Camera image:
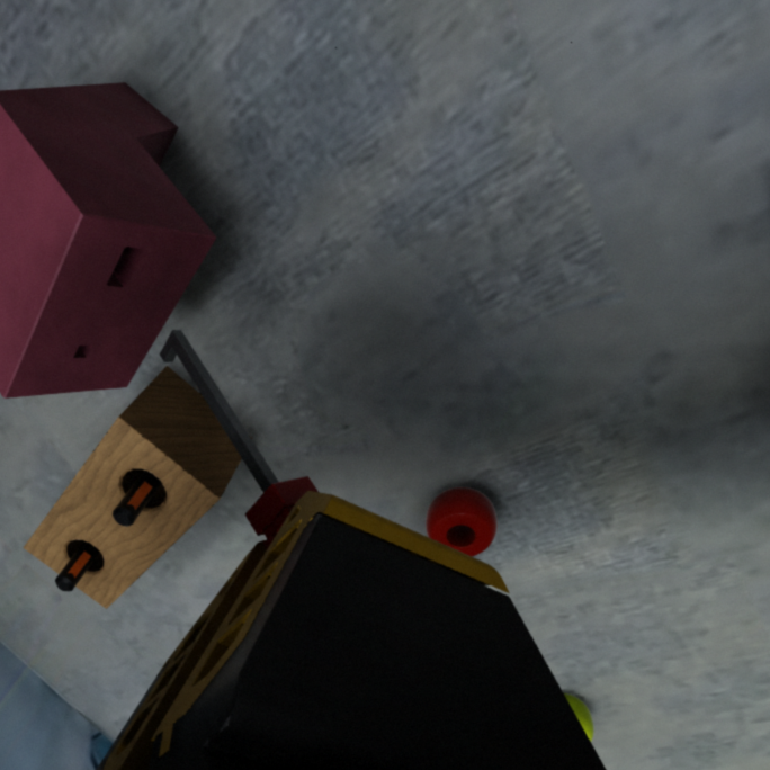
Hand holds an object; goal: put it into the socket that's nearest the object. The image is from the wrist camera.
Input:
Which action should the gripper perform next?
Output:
Tilt the object's back end 4° to the right and 5° further from the camera, pivoting on its leading end. Roll it 5° clockwise, as seen from its back end. Move the object 2 mm to the right. Then guide it straight in.

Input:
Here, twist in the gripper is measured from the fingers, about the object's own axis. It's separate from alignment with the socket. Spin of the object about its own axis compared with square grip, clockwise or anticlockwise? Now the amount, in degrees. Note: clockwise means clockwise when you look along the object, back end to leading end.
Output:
Clockwise, 1°

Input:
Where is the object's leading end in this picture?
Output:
(169, 342)

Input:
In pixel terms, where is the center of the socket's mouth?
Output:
(125, 267)

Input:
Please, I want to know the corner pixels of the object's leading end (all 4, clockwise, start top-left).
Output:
(171, 329), (181, 329), (167, 354), (158, 354)

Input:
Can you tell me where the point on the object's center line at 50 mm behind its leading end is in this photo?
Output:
(270, 501)

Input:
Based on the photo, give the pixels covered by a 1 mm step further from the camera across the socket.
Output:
2.5

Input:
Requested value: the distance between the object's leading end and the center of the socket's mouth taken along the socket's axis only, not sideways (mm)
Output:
25 mm

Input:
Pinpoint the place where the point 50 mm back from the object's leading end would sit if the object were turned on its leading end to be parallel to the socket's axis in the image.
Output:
(285, 497)

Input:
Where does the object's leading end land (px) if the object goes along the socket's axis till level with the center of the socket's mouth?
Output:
(117, 271)
